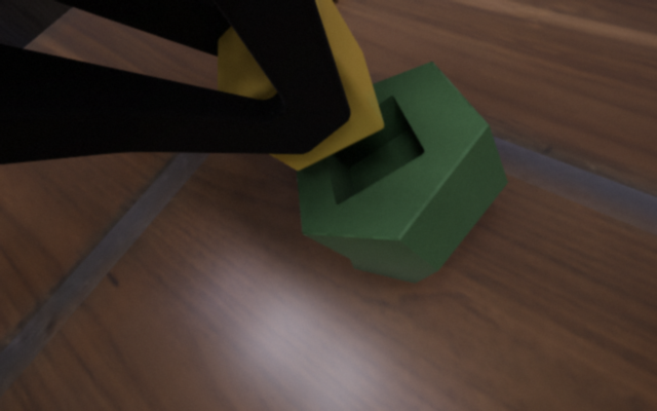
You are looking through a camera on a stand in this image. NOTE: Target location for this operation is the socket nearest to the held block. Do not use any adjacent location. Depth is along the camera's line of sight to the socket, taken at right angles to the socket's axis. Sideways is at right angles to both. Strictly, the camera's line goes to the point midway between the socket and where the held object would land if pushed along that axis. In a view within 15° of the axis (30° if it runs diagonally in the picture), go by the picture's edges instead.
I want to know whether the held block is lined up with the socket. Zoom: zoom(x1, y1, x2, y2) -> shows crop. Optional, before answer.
zoom(250, 0, 510, 260)
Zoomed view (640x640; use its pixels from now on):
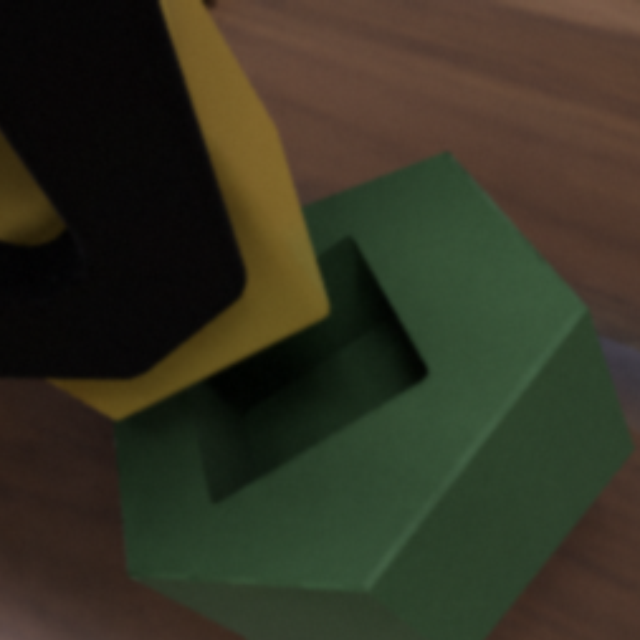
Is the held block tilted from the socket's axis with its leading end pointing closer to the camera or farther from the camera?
Farther
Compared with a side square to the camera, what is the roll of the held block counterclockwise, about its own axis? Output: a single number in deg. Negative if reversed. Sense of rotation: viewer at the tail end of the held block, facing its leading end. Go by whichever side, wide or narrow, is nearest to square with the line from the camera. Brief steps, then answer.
Across its leading end, its midline runs from (105, 332) to (304, 216)
Square to the camera, that would run from (117, 364) to (283, 185)
So it's rolled about 24° clockwise
Answer: -24
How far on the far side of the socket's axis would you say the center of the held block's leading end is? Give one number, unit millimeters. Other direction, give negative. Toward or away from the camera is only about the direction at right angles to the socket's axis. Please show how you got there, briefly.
Leading end at (197, 278), socket at (283, 364)
Gap along the axis ≈ 14.2 mm
Pushed straight in, it lands at (265, 353)
Its miss has a component of 20.8 px farther from the camera
Scale that way ≈ 5.12 px/mm
Offset = 20.8 / 5.12 = 4.1 mm
Answer: 4.1
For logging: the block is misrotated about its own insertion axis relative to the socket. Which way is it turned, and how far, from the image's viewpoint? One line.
clockwise 8 degrees
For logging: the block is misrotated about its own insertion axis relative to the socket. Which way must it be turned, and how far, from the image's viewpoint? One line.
counterclockwise 8 degrees
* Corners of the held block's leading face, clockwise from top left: (95, 249), (278, 129), (335, 317), (116, 426)
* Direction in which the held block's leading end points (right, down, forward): [0.53, 0.27, 0.80]
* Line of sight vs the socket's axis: 50°
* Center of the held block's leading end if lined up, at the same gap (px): (214, 289)
